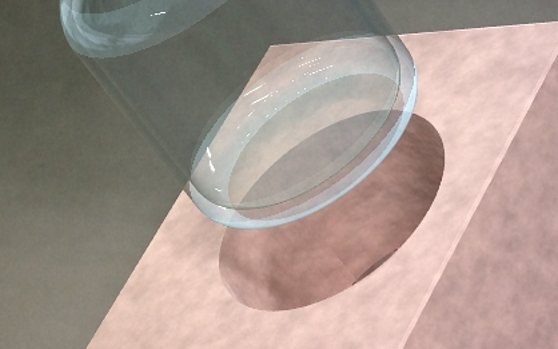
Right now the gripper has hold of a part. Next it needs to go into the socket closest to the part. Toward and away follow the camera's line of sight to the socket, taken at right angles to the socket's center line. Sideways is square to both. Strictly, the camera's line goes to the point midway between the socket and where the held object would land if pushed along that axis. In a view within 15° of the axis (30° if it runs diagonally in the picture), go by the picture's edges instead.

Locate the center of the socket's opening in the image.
(329, 207)
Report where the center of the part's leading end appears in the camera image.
(315, 145)
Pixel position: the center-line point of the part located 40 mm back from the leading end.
(213, 8)
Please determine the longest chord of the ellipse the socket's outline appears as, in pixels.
264 px
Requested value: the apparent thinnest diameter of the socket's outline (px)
146 px
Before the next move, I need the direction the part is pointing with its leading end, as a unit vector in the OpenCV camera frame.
[0.52, 0.68, 0.51]
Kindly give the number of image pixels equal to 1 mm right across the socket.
4.7
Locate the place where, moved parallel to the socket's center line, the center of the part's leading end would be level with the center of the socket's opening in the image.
(344, 182)
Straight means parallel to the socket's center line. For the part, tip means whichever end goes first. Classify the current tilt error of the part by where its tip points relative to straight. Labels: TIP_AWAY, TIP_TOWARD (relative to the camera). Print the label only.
TIP_TOWARD
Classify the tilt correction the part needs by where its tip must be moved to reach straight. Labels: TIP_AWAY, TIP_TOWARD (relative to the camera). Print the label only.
TIP_AWAY
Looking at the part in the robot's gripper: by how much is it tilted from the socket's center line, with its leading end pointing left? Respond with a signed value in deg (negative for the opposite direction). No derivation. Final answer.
+1
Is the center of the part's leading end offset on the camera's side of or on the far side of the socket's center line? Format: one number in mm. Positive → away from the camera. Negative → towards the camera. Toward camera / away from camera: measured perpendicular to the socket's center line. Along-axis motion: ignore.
+4
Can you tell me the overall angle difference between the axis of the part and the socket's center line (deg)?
3°
